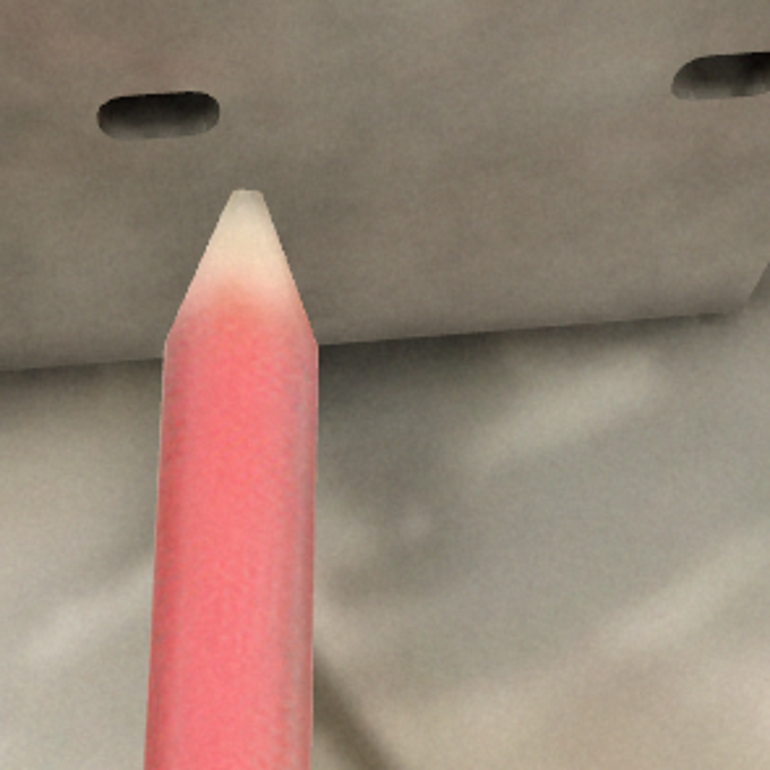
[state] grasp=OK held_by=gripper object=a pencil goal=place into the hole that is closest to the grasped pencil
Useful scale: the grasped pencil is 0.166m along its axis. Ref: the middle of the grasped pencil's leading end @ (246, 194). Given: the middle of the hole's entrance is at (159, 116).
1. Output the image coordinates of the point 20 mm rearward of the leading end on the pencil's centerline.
(239, 404)

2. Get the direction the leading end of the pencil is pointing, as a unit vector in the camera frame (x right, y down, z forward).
[0.02, -0.95, 0.31]

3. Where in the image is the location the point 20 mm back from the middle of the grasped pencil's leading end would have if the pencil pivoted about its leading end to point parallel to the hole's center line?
(271, 398)

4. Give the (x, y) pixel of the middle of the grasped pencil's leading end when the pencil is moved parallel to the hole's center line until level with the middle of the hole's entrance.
(237, 114)

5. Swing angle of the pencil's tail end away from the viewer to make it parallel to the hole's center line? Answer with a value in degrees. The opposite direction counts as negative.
-2

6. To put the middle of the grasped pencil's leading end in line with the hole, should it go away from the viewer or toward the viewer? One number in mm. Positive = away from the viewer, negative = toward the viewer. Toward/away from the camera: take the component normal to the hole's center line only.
-0.9

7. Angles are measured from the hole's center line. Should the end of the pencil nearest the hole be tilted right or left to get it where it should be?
left

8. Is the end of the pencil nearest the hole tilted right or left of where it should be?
right
